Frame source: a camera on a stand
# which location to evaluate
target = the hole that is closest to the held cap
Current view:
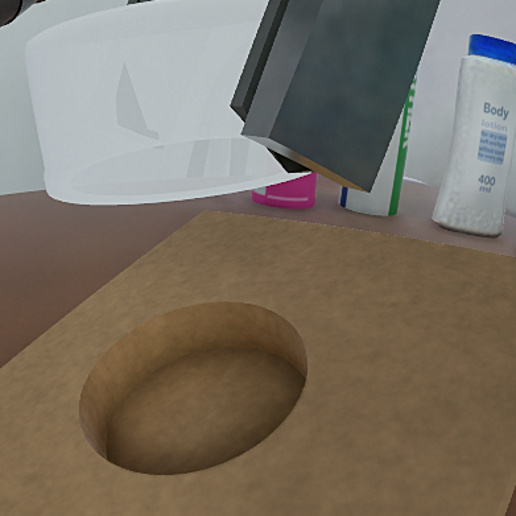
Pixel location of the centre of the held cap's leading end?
(188, 160)
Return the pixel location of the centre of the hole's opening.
(187, 374)
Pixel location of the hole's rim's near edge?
(212, 467)
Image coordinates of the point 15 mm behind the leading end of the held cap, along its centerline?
(175, 55)
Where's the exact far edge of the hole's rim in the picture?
(171, 310)
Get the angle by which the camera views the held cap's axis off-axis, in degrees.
78.8
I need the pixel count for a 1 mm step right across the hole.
5.8
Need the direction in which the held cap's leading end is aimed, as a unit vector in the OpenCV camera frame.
[0.11, 0.87, 0.48]
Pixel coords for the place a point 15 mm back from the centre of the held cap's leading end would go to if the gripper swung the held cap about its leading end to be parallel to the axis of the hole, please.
(157, 59)
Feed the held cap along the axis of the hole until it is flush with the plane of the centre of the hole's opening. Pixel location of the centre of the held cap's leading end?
(242, 341)
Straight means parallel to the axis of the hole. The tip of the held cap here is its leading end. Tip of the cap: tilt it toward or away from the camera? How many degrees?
Away, 4.1°
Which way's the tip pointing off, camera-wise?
Toward the camera.
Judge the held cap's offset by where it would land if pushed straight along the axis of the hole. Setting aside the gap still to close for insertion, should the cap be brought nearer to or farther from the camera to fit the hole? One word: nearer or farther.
nearer
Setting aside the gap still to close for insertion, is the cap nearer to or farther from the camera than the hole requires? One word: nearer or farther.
farther
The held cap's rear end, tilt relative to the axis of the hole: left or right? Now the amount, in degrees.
9.7° right
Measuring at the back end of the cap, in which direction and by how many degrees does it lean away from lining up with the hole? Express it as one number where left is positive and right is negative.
-9.7°
